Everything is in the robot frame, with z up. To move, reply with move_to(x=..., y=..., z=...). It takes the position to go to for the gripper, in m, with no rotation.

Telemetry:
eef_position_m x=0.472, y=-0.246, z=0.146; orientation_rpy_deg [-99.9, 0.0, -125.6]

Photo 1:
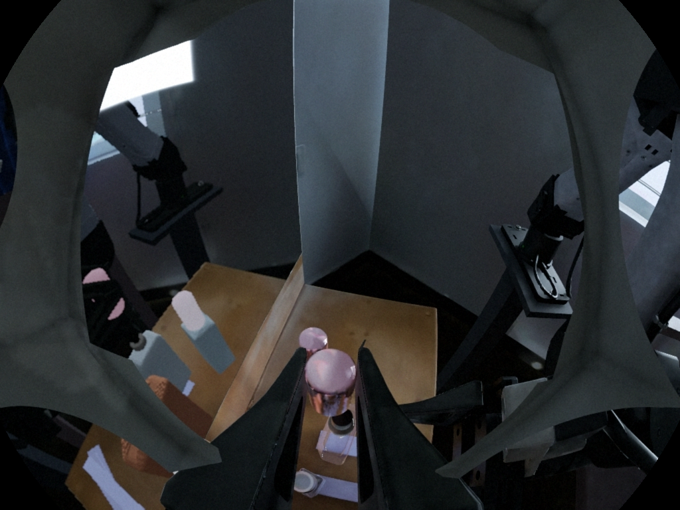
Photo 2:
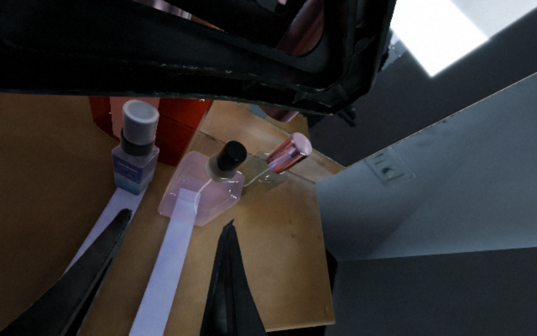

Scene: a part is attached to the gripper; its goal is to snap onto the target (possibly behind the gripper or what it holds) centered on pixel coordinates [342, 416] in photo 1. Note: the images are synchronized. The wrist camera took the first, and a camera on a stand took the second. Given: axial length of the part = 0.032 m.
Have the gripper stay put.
move_to(x=0.472, y=-0.246, z=0.146)
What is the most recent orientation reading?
[-99.9, 0.0, -125.6]
